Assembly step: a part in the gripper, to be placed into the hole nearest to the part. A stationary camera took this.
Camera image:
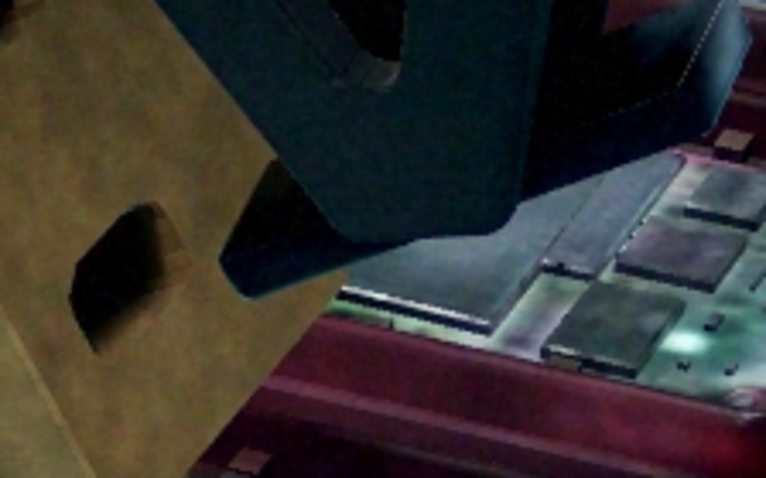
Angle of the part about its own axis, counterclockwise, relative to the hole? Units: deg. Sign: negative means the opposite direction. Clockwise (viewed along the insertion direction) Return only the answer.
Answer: 7
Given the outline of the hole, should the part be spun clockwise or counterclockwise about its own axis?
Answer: Clockwise
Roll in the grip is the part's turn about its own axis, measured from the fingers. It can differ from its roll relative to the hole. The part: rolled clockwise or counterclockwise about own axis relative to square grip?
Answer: Counterclockwise
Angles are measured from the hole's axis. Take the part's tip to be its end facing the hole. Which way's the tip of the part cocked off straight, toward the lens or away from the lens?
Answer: Toward
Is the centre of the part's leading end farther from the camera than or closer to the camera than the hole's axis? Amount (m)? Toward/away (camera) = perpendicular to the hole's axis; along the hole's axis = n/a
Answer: 0.000 m
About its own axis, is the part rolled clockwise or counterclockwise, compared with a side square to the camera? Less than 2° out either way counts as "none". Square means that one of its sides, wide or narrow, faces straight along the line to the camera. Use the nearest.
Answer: Counterclockwise
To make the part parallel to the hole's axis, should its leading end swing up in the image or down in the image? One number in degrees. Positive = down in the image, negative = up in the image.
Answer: -2
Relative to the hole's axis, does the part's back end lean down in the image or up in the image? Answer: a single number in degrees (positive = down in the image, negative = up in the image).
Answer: -2
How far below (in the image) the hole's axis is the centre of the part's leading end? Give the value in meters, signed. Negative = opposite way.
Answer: 0.000
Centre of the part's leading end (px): [251, 234]
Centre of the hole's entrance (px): [128, 277]
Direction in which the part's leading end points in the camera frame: [-0.80, 0.29, 0.52]
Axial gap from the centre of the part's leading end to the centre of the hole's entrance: 0.013 m
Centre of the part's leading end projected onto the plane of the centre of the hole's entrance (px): [125, 274]
